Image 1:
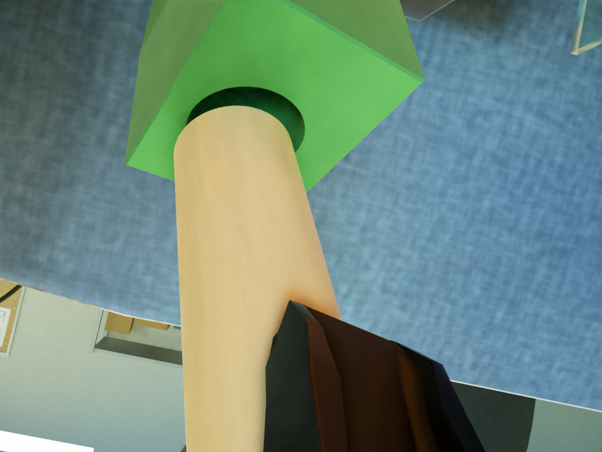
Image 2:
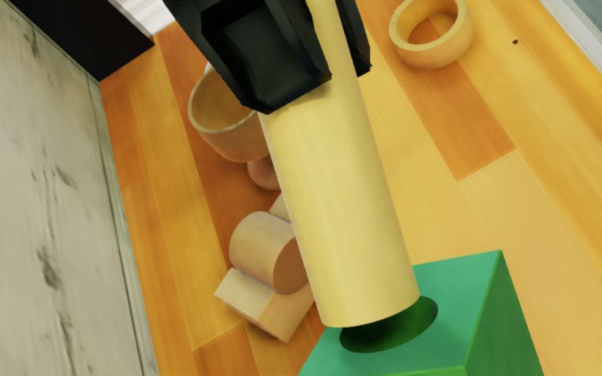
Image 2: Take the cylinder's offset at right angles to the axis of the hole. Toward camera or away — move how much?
0.9 mm away from the camera.
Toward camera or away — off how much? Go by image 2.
0.9 mm toward the camera.
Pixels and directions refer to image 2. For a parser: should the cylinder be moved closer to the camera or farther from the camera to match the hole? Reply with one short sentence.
It should be moved farther from the camera.
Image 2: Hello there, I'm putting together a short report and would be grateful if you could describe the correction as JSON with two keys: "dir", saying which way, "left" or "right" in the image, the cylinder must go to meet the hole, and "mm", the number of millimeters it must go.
{"dir": "right", "mm": 3.1}
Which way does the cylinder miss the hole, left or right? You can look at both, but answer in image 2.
left
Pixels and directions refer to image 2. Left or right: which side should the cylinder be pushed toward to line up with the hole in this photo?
right
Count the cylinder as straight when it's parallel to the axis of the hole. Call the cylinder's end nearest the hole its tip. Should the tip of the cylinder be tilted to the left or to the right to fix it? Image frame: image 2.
The tip should be tilted to the right.
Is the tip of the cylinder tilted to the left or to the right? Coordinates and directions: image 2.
The tip is tilted to the left.
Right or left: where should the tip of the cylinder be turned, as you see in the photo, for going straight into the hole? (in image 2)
right
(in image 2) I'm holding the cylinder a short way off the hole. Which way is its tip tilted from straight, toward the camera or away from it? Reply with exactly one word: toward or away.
toward
